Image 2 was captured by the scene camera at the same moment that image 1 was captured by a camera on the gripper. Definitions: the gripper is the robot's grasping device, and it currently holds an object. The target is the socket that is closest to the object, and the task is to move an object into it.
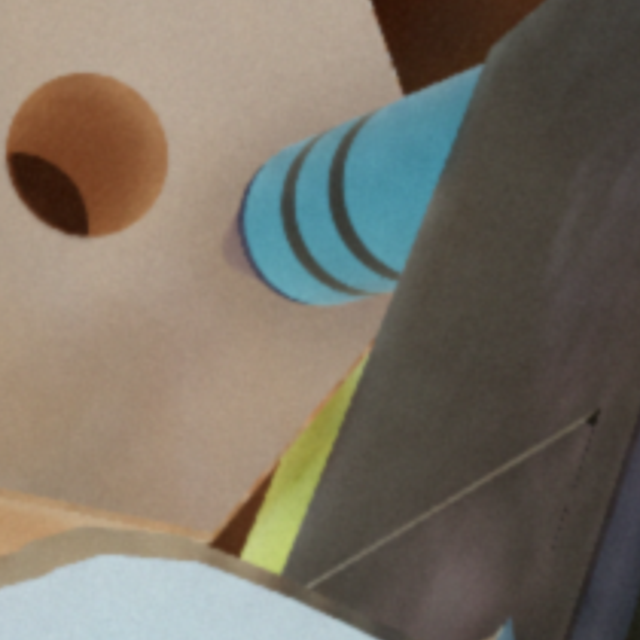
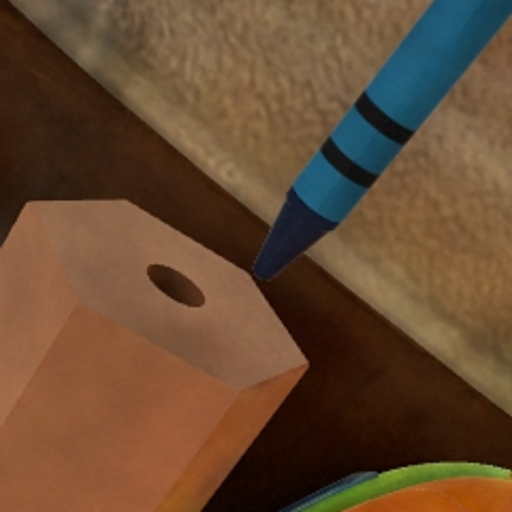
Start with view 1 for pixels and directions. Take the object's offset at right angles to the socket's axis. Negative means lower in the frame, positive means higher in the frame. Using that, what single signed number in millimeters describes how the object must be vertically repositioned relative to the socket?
+6.3 mm
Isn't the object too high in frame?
No
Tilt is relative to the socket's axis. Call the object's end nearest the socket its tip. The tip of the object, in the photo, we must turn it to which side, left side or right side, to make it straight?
right
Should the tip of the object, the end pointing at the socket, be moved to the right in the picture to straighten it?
Yes
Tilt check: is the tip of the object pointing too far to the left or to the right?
left
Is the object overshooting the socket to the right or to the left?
right
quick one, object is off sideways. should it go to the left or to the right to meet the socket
to the left
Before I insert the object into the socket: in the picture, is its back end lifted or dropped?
Dropped
